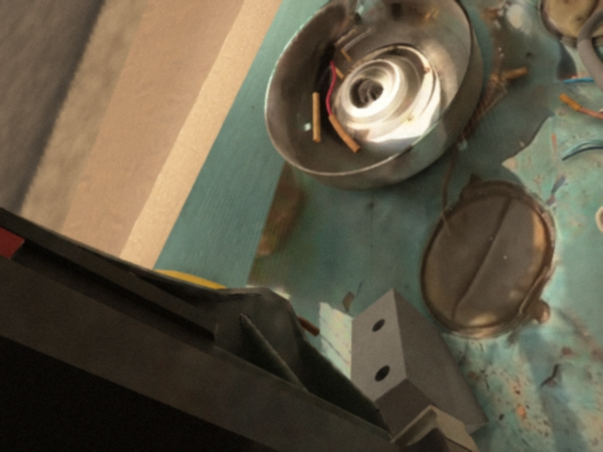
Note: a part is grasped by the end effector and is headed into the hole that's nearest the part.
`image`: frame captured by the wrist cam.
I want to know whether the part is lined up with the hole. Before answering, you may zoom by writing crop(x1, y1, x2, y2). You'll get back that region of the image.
crop(270, 250, 420, 400)
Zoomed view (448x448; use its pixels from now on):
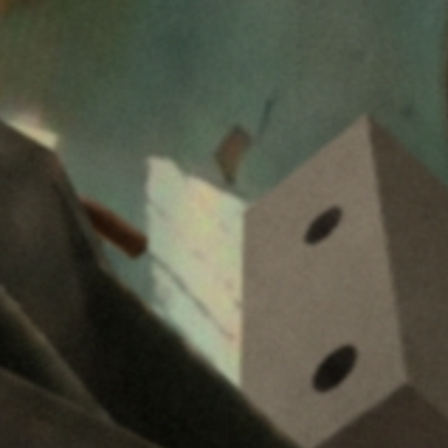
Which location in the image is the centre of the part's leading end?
(139, 247)
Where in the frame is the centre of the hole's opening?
(334, 368)
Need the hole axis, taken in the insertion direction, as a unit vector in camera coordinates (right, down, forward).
[0.72, 0.67, 0.17]
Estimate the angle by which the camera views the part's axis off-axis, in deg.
57°
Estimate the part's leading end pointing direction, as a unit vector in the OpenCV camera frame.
[0.75, 0.51, 0.42]
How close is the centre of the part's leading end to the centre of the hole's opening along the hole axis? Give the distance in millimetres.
28.3 mm
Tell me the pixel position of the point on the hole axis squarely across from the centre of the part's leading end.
(176, 228)
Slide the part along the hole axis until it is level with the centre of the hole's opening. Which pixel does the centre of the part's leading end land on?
(294, 383)
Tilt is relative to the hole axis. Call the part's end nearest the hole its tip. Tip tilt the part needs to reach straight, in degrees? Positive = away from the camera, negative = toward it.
-14°
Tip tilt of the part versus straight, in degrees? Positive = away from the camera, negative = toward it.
+14°
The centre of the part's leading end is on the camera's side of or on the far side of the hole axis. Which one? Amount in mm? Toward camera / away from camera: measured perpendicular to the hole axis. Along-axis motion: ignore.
Far side, 5.6 mm
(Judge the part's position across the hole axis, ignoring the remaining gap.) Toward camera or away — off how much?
5.6 mm away from the camera.
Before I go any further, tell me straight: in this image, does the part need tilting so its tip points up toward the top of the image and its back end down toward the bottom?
No
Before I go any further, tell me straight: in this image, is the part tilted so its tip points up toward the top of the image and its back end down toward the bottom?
Yes
